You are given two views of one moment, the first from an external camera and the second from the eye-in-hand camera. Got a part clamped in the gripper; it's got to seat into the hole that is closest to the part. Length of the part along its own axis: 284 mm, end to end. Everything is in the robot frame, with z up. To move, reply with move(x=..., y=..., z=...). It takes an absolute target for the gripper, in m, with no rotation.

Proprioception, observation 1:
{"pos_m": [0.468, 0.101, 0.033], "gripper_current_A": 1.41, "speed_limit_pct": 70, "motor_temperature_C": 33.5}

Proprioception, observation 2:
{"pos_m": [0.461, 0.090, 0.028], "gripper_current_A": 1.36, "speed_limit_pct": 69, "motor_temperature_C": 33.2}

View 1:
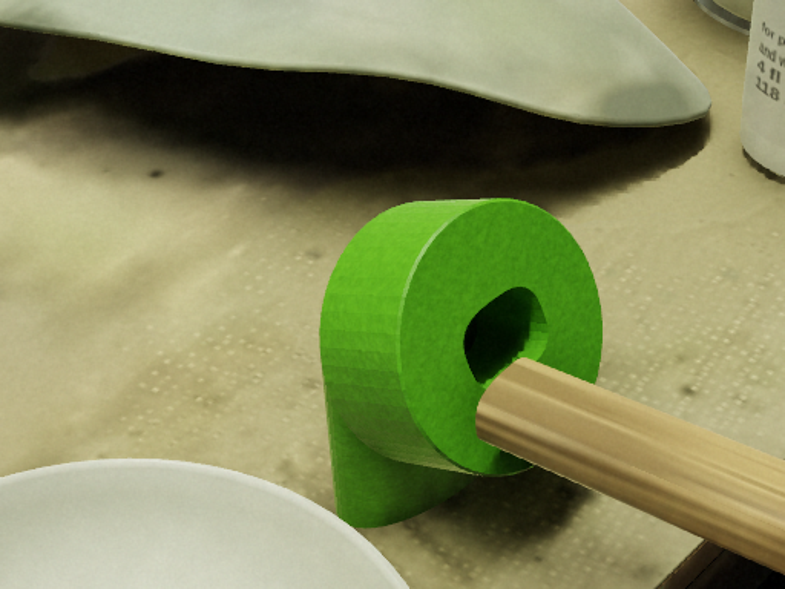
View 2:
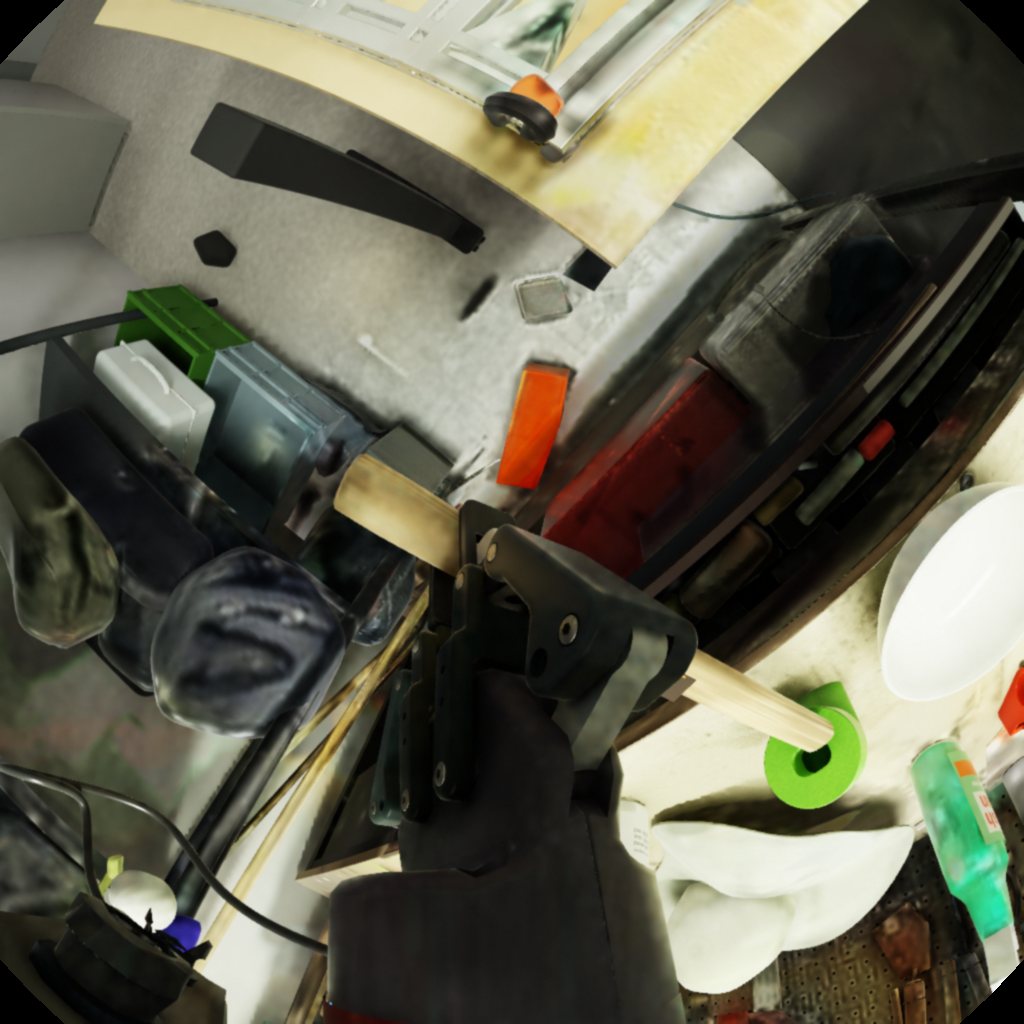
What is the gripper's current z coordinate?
0.028
